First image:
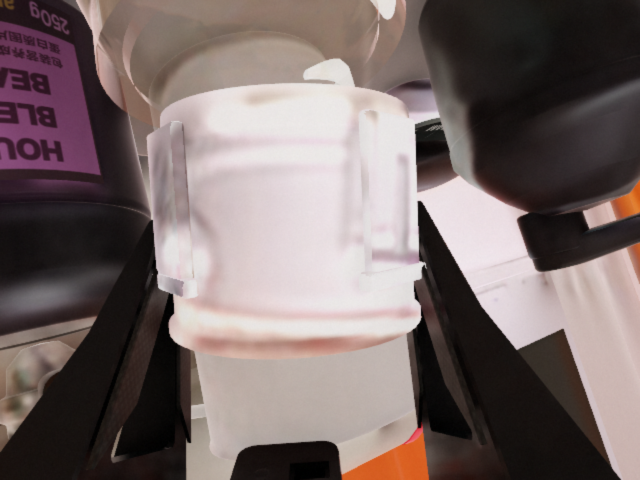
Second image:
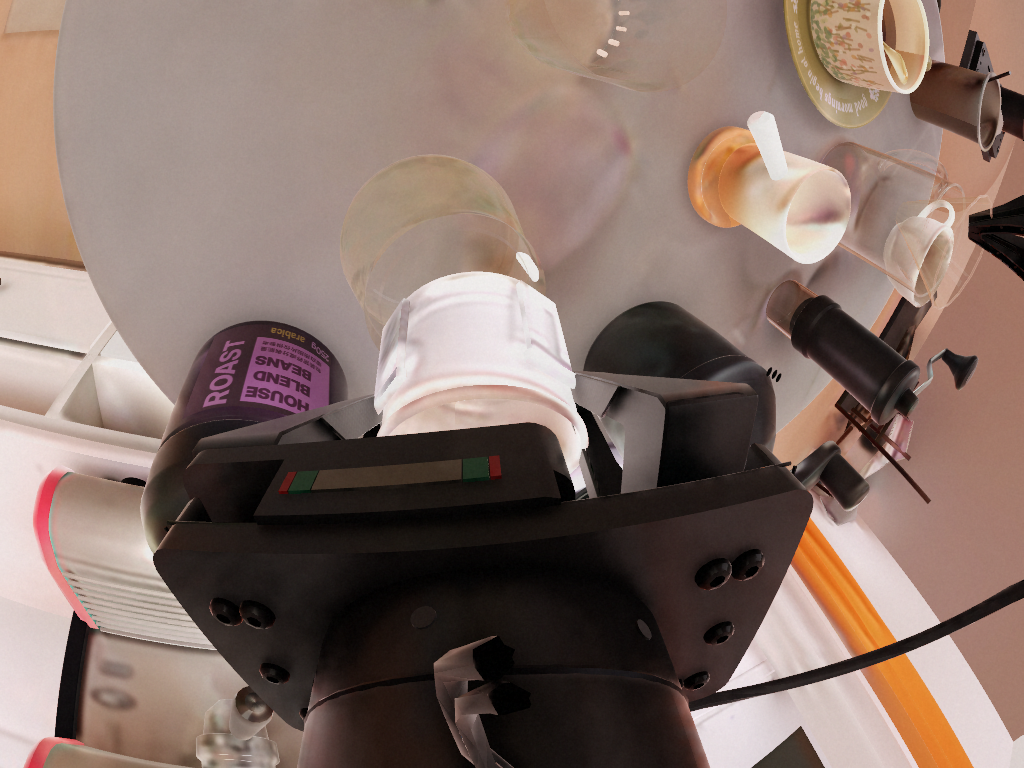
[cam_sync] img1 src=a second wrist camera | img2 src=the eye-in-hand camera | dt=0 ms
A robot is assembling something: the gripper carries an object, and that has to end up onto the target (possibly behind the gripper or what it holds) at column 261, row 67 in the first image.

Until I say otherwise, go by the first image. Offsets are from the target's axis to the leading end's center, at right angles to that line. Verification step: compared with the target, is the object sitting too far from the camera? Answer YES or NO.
YES
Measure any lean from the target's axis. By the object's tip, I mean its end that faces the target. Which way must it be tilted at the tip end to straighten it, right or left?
left
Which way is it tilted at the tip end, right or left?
right
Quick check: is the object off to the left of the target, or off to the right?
It's off to the right.
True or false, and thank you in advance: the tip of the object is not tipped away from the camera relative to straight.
True
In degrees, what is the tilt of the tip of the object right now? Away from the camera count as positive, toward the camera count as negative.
-12°
